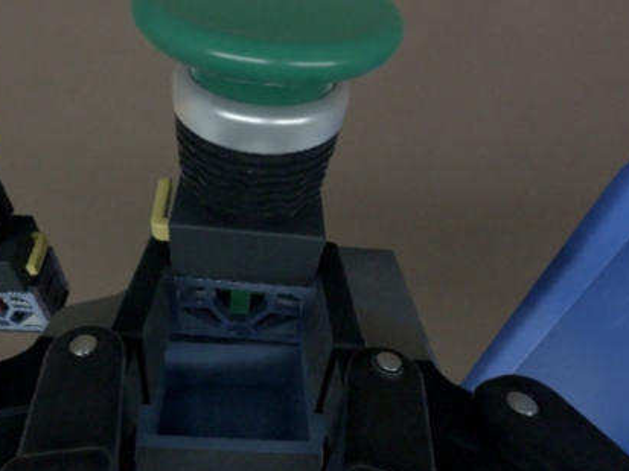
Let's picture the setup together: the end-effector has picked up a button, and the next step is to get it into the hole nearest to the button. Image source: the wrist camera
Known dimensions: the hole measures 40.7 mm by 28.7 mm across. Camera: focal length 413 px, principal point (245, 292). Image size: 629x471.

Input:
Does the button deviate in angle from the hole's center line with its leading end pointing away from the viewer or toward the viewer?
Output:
away

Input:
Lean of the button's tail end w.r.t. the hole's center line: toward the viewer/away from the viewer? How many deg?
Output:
toward, 7°

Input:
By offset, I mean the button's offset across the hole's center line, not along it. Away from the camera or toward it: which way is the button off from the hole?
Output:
away

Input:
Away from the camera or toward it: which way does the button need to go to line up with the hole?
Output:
toward

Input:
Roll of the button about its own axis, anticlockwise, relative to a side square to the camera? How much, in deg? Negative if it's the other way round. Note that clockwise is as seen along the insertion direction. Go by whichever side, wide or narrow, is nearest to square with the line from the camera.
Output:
1

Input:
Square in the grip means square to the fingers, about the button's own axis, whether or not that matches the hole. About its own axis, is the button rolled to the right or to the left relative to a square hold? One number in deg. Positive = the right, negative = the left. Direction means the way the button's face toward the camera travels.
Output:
0

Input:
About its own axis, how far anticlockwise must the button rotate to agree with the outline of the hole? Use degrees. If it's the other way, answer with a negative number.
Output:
2

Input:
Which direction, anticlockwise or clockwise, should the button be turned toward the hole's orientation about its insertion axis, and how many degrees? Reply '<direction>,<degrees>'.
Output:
anticlockwise,2

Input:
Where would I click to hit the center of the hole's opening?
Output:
(229, 387)

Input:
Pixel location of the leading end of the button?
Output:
(238, 310)

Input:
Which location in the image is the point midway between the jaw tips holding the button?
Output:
(242, 268)

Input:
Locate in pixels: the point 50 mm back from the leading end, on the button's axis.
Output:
(253, 156)

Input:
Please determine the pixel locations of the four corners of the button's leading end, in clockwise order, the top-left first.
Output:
(182, 276), (297, 286), (299, 347), (171, 336)

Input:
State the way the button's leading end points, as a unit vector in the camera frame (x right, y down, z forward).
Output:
[-0.07, 0.63, 0.78]

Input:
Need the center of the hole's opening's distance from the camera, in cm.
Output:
11.3 cm

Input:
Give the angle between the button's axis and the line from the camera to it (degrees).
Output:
37°

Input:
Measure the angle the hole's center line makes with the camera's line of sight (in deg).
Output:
33°

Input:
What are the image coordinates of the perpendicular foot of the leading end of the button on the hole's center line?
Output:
(230, 368)

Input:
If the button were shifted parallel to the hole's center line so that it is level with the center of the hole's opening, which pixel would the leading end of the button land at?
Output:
(236, 329)
